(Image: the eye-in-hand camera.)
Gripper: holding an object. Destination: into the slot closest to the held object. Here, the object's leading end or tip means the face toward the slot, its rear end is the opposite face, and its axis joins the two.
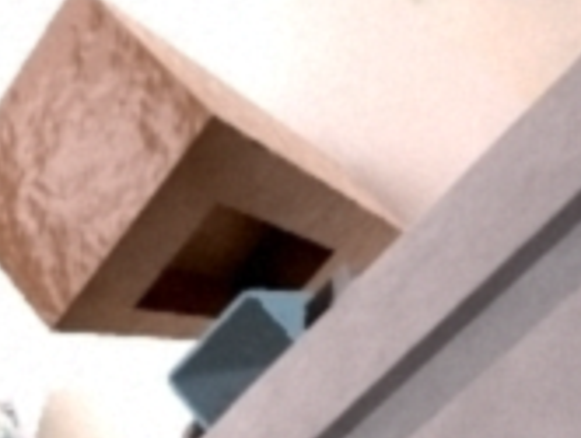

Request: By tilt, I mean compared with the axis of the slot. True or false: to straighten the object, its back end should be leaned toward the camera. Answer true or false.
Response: true

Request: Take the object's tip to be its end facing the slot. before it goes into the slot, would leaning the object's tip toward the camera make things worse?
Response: yes

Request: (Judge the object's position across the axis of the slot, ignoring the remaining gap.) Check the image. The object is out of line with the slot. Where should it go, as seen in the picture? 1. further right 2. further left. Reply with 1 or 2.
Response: 1
